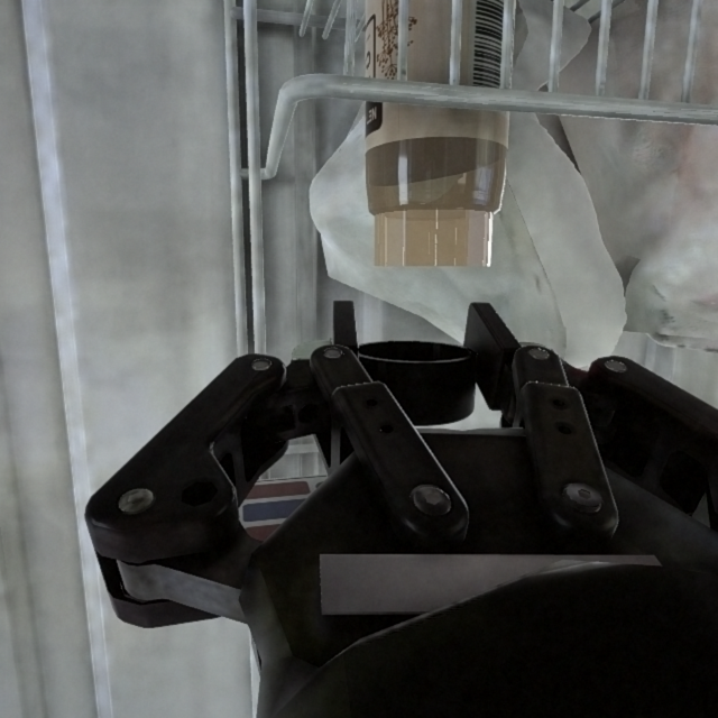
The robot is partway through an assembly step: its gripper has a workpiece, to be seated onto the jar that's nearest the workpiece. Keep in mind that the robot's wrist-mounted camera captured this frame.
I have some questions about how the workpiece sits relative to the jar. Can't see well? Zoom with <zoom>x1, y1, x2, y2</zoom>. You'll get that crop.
<zoom>270, 220, 510, 460</zoom>
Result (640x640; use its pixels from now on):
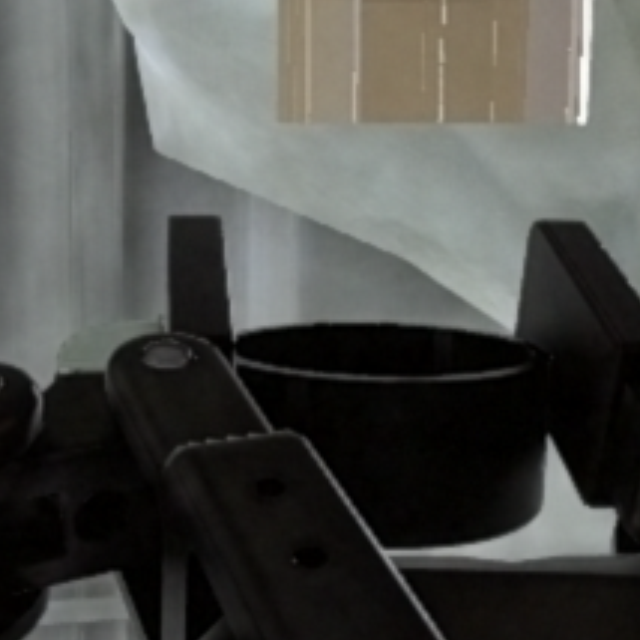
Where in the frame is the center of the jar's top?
(428, 125)
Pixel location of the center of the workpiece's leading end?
(378, 347)
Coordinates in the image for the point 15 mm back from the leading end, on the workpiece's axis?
(374, 459)
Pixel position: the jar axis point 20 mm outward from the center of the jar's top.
(422, 284)
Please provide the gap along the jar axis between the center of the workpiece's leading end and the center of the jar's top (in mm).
28.2
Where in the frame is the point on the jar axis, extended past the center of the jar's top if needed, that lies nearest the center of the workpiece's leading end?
(420, 347)
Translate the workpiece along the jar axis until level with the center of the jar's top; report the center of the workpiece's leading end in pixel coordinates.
(385, 124)
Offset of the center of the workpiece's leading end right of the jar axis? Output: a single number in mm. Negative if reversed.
-5.4
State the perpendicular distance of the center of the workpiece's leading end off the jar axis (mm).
5.5
